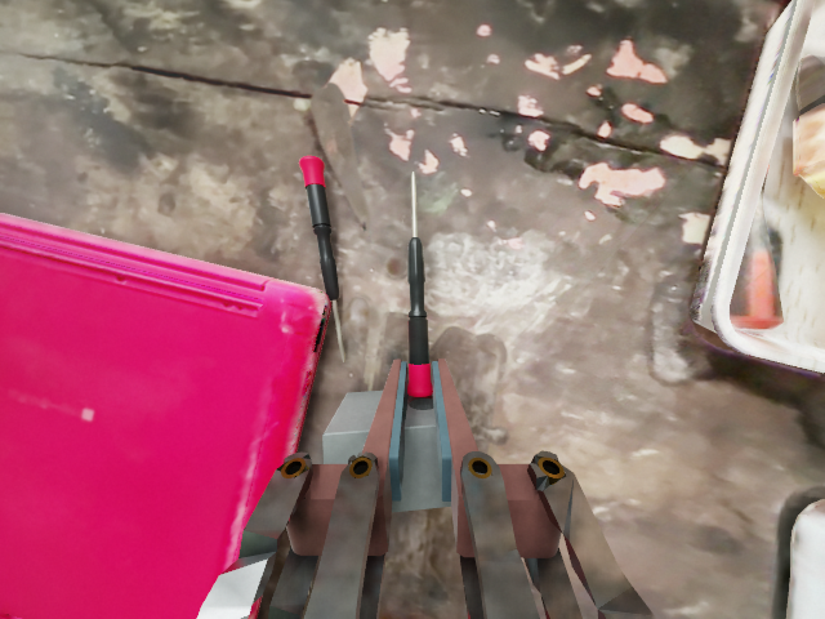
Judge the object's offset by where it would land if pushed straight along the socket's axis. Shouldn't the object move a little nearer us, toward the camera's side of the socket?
Yes
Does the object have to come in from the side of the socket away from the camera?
Yes
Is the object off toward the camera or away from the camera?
away from the camera
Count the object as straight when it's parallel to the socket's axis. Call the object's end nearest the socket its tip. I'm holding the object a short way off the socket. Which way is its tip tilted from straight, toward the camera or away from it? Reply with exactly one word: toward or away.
toward
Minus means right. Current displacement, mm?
2 mm
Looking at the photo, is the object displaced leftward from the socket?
Yes
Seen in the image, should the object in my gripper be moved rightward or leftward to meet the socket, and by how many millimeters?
Rightward, 2 mm
